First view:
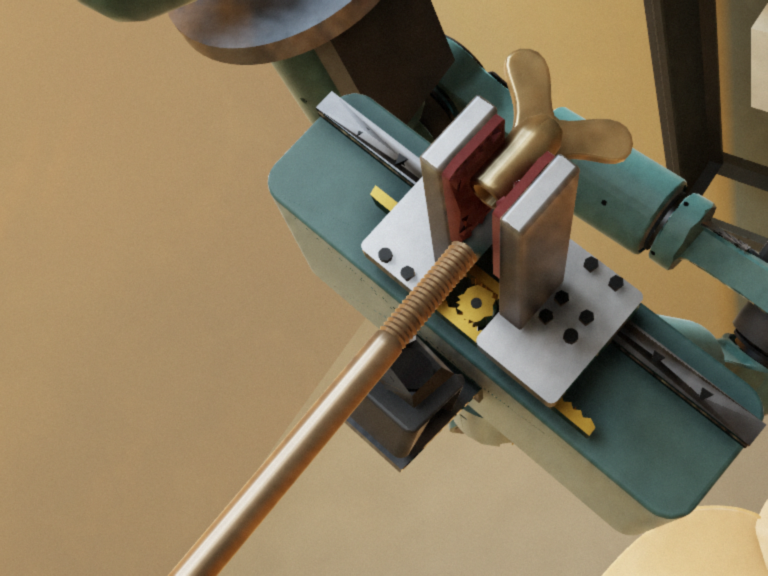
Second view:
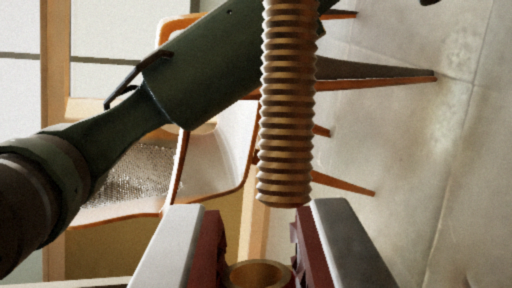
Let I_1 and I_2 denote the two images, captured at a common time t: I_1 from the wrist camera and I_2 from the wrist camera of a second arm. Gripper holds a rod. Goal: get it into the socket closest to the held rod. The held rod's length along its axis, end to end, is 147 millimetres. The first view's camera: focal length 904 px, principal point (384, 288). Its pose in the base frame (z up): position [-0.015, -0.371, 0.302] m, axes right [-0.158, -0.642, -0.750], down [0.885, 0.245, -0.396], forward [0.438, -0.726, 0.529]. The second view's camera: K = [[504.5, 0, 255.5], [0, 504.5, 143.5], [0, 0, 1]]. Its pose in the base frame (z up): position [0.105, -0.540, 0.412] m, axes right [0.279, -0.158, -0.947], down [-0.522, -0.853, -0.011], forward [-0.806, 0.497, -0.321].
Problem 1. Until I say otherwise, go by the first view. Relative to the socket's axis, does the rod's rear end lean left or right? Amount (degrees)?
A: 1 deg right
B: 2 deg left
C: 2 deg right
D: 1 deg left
C

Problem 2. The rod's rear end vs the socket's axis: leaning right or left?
right

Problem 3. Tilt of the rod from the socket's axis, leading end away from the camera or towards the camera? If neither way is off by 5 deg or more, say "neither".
away

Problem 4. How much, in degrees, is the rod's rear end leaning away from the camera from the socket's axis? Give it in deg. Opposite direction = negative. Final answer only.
-12

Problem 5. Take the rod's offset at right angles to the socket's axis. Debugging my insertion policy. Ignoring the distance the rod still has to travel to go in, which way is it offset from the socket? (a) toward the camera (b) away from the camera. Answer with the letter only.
b

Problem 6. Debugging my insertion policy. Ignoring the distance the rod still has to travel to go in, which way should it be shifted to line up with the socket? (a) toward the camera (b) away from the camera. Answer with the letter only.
a
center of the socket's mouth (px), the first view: (486, 196)
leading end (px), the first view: (466, 249)
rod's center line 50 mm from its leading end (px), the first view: (309, 435)
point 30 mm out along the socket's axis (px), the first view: (388, 304)
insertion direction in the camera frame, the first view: [0.66, -0.73, 0.15]
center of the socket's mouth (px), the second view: (256, 275)
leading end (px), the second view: (283, 205)
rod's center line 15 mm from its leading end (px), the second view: (288, 71)
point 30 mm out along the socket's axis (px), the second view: (244, 27)
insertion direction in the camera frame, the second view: [0.04, 0.97, 0.24]
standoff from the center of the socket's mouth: 10 mm
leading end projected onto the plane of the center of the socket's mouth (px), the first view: (499, 213)
